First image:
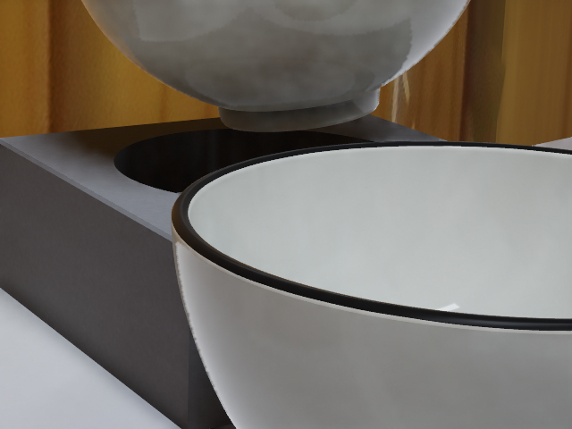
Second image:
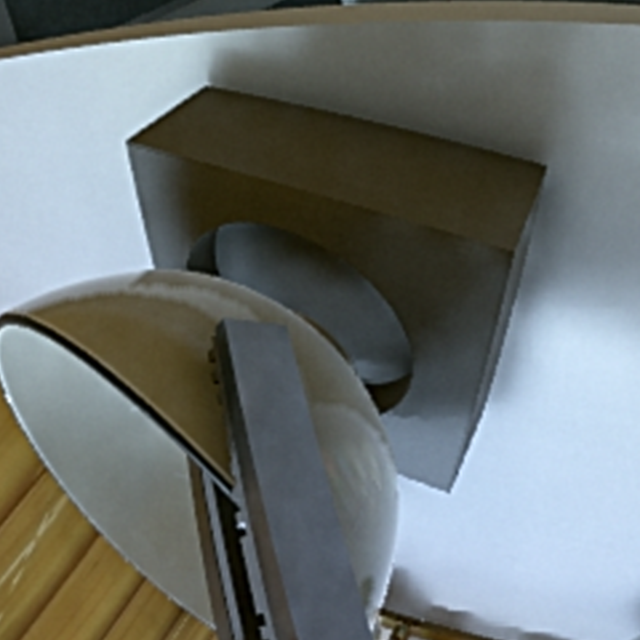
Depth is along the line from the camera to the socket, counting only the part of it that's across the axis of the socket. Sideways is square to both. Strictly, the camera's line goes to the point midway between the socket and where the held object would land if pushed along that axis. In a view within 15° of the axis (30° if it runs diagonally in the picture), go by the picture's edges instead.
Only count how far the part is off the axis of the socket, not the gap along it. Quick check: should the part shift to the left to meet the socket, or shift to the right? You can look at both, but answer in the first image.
It should shift to the left.
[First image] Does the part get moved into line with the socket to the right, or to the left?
left
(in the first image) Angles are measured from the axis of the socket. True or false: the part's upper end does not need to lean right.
false
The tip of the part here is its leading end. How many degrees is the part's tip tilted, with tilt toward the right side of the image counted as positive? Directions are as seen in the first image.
8°
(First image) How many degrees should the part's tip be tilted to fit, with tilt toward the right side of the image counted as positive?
-8°
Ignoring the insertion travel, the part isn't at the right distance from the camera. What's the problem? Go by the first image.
It's too far from the camera.
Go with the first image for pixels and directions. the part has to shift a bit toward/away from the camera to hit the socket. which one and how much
toward, 7 mm
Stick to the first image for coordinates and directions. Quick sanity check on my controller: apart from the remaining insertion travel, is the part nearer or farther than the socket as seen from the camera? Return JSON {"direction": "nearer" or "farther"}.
{"direction": "farther"}
